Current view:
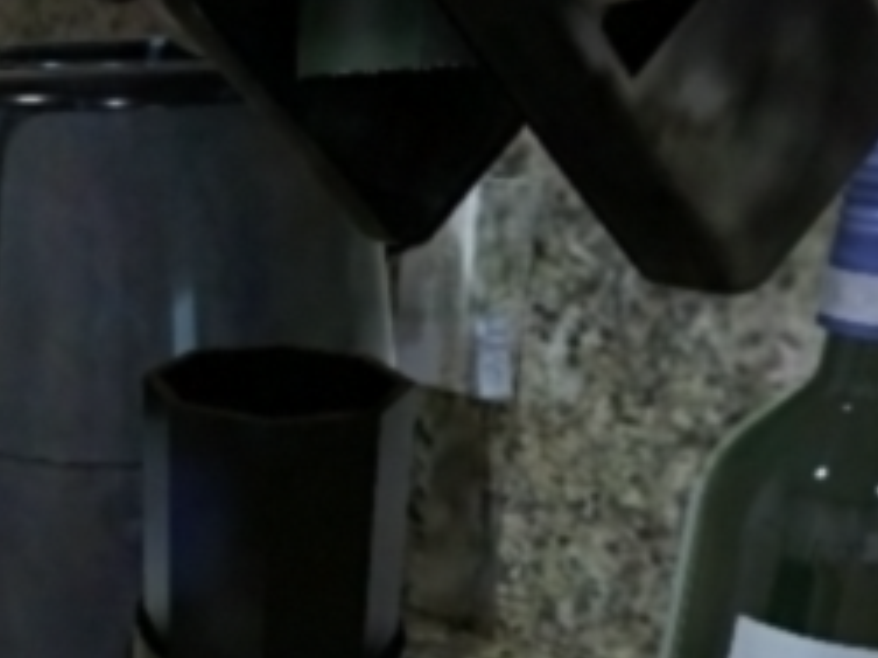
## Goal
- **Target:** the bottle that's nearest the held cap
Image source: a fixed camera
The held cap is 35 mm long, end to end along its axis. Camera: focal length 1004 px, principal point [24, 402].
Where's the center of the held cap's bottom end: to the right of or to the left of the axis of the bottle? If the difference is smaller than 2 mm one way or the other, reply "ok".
right
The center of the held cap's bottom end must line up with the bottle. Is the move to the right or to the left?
left
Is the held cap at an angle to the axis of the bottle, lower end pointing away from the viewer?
no
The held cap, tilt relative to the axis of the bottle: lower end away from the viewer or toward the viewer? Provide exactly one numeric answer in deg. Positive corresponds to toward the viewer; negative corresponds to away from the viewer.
3
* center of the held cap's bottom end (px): [483, 69]
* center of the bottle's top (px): [276, 378]
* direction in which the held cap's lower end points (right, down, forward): [0.04, 0.96, 0.27]
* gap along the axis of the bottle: 27.4 mm
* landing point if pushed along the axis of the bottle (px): [453, 376]
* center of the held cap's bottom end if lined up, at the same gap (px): [287, 78]
